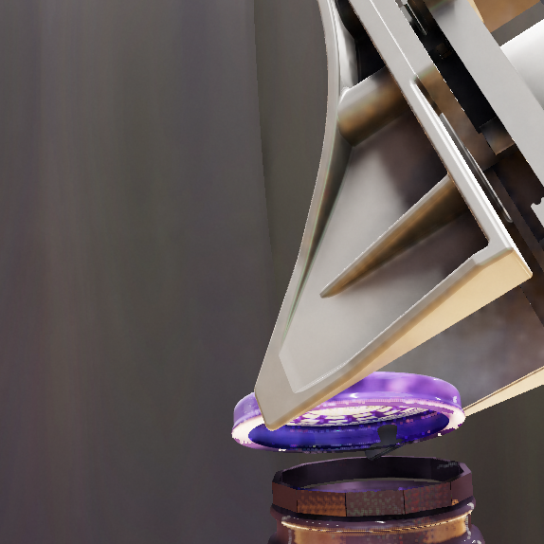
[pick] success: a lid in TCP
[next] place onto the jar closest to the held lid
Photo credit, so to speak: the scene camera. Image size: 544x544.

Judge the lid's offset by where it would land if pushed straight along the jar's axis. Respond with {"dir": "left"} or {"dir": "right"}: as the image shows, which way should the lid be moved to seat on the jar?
{"dir": "right"}

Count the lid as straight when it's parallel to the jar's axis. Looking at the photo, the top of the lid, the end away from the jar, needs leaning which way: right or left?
right

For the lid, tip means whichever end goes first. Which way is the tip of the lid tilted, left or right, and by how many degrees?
Right, 2 degrees

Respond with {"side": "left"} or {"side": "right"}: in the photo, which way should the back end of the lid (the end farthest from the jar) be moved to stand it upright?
{"side": "right"}

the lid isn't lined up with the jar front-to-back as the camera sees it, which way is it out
forward, toward the camera

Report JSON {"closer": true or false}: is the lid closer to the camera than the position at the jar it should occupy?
{"closer": true}

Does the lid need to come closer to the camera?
No.

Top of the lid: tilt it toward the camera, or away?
Toward
